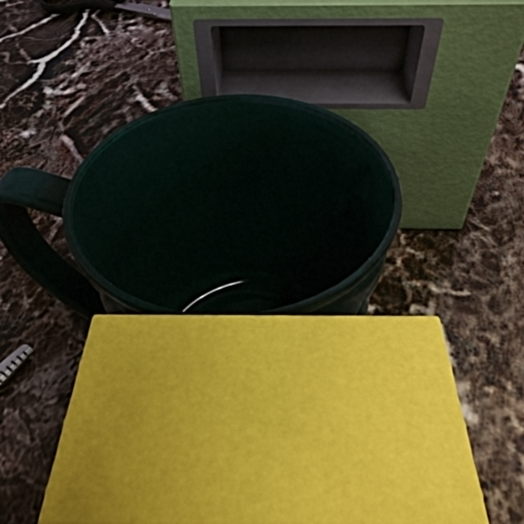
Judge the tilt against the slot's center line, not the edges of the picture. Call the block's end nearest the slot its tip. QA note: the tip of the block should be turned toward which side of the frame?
Right
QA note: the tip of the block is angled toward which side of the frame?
Left
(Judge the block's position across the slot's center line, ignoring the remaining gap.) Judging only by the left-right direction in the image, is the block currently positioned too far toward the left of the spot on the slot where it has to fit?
Yes
